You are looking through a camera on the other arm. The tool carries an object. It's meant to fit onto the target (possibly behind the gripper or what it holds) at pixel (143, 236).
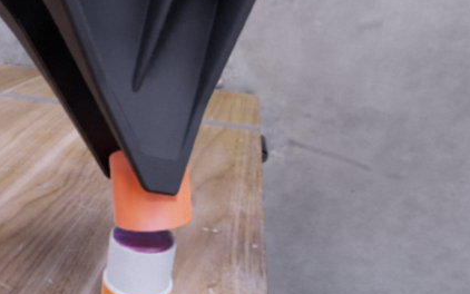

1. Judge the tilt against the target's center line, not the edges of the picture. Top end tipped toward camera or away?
away

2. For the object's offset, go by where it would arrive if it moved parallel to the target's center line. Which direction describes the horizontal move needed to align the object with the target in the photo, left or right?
Left

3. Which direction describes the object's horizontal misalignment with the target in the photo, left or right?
Right

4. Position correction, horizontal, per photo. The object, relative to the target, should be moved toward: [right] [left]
Left

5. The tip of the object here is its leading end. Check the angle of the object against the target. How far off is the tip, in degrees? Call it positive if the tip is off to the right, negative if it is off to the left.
+12°

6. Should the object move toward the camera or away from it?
away

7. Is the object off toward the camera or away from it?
toward
